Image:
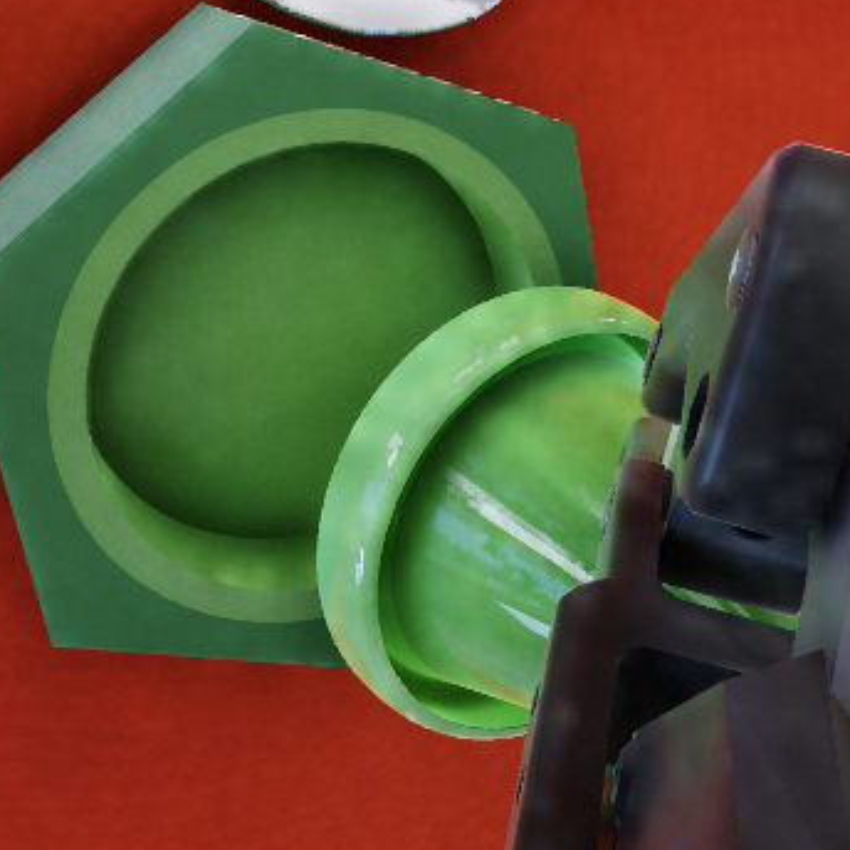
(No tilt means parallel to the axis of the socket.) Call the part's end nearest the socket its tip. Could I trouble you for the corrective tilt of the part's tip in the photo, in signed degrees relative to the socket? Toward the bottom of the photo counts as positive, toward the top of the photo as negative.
+2°

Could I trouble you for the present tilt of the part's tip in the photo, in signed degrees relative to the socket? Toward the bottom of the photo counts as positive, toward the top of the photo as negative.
-2°

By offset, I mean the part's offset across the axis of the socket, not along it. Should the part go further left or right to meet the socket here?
left

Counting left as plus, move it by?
27 mm

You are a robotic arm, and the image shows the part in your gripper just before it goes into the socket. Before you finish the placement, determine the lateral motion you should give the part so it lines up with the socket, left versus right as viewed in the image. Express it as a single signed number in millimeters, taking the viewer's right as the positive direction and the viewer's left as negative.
-27 mm

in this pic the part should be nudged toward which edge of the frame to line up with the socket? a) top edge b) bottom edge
a

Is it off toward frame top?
No

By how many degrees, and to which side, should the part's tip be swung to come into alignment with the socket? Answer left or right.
9 degrees, right

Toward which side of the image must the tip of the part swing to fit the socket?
Right
